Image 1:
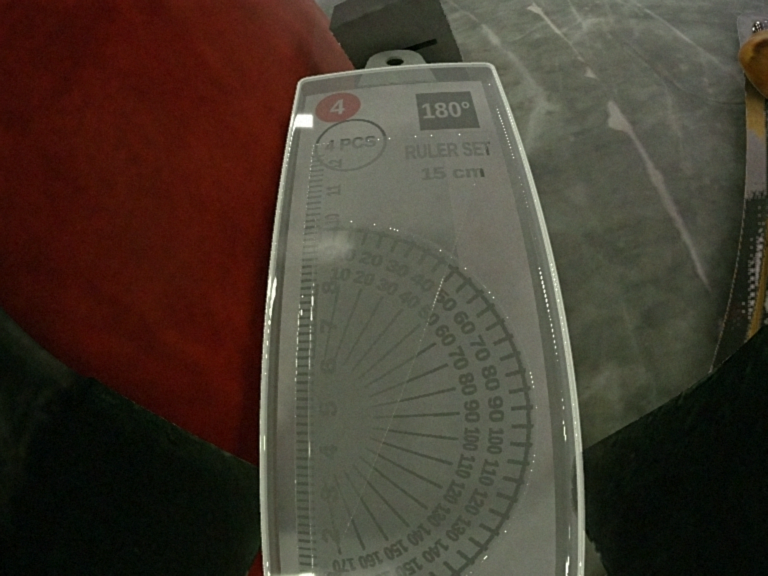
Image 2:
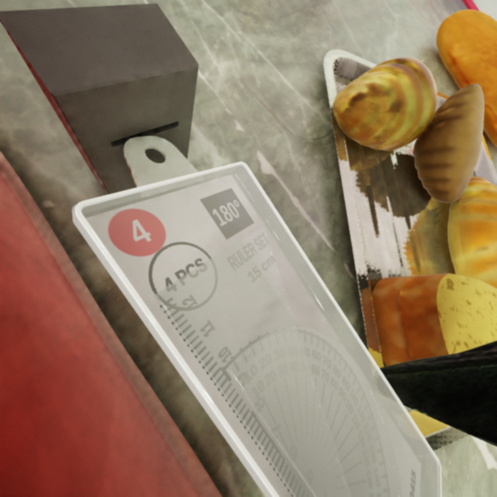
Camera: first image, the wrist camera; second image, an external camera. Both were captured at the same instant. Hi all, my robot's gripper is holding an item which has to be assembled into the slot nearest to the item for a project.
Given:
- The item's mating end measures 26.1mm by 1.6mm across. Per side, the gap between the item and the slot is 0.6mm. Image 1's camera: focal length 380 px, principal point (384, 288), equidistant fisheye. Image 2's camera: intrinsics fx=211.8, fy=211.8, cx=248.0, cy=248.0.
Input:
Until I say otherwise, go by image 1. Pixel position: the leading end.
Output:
(394, 51)
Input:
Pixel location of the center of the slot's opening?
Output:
(405, 51)
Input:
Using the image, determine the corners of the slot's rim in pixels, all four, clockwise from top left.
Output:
(372, 59), (435, 37), (438, 43), (375, 64)
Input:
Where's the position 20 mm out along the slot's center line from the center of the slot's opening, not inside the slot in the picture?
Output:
(407, 77)
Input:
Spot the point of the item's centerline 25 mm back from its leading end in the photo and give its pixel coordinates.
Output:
(397, 87)
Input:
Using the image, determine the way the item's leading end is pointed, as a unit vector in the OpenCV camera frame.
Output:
[-0.02, -0.93, 0.38]
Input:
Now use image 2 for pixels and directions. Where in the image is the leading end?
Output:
(143, 137)
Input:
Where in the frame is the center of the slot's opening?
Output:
(147, 133)
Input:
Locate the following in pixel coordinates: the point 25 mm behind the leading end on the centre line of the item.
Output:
(181, 194)
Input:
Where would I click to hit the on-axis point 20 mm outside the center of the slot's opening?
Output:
(176, 176)
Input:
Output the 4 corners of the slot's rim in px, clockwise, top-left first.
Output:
(110, 142), (178, 121), (178, 126), (112, 147)
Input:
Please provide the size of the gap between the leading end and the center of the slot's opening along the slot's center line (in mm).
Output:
3 mm
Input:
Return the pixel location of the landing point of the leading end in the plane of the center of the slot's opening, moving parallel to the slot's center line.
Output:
(137, 129)
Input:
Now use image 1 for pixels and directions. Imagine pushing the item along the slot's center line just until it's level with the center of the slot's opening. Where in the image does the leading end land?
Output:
(394, 47)
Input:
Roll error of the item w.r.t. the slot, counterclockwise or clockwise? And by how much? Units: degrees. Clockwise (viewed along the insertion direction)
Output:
clockwise, 18 degrees
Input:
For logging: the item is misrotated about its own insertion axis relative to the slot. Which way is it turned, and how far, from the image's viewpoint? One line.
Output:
clockwise 18 degrees
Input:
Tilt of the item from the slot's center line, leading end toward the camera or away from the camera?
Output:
toward
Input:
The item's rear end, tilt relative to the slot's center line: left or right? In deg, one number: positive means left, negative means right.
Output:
0
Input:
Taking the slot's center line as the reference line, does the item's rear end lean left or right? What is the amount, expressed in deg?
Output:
0 degrees
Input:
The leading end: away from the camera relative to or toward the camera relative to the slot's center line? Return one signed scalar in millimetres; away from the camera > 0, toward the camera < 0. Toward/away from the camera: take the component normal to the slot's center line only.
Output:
-2
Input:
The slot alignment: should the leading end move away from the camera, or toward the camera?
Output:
away
